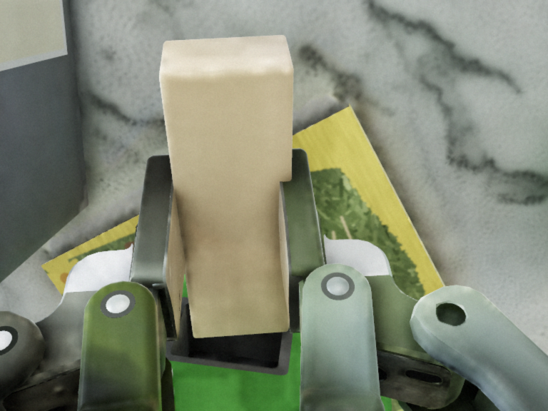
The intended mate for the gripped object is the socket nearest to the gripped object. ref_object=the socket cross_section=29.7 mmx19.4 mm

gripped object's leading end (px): [240, 314]
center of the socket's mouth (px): [229, 333]
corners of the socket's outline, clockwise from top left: [186, 302], [285, 314], [277, 368], [168, 354]
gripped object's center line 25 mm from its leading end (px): [233, 245]
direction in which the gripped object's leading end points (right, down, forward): [0.03, 0.78, 0.63]
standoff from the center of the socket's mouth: 10.0 mm
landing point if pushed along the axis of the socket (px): [240, 338]

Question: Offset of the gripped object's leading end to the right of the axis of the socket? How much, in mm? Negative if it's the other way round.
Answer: +2.9

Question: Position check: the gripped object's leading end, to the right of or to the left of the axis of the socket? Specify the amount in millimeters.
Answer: 2.9 mm right

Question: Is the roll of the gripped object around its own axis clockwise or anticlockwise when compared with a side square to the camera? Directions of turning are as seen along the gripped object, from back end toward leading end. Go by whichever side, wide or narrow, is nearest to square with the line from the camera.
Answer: clockwise

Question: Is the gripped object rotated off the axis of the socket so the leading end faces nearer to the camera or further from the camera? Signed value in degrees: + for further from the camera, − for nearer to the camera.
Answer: +1

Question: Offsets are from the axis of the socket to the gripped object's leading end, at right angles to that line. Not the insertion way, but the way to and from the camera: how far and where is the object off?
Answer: 1.8 mm too close to the camera

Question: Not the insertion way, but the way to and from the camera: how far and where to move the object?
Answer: 1.8 mm farther from the camera

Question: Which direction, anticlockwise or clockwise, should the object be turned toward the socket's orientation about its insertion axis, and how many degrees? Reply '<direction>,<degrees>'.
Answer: clockwise,12

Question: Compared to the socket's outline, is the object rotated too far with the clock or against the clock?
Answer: against
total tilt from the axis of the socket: 4°
